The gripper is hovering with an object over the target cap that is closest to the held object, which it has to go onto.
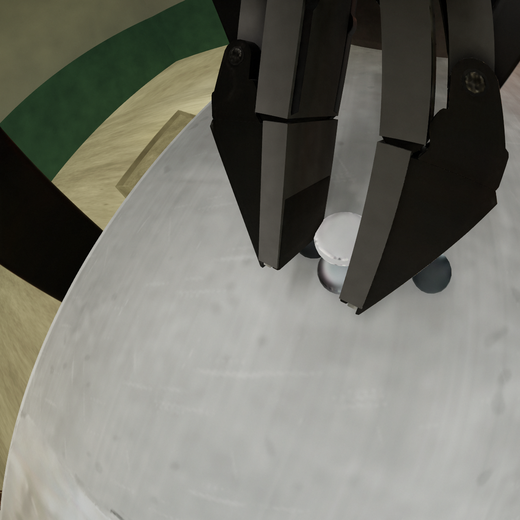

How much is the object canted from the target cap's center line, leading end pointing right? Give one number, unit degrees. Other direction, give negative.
0
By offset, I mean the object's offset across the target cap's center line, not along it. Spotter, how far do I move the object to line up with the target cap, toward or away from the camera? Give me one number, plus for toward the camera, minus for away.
+1.9 mm
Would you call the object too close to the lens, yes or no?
No
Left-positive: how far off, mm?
-0.8 mm
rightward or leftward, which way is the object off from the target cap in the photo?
rightward
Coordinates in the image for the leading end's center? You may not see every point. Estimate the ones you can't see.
(344, 239)
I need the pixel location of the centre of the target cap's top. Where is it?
(343, 267)
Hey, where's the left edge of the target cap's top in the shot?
(316, 267)
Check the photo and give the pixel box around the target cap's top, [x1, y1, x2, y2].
[316, 244, 369, 292]
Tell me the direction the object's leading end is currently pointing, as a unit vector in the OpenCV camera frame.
[0.29, 0.50, 0.81]
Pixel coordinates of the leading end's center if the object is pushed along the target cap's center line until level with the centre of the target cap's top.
(345, 262)
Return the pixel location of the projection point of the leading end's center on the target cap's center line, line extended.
(342, 244)
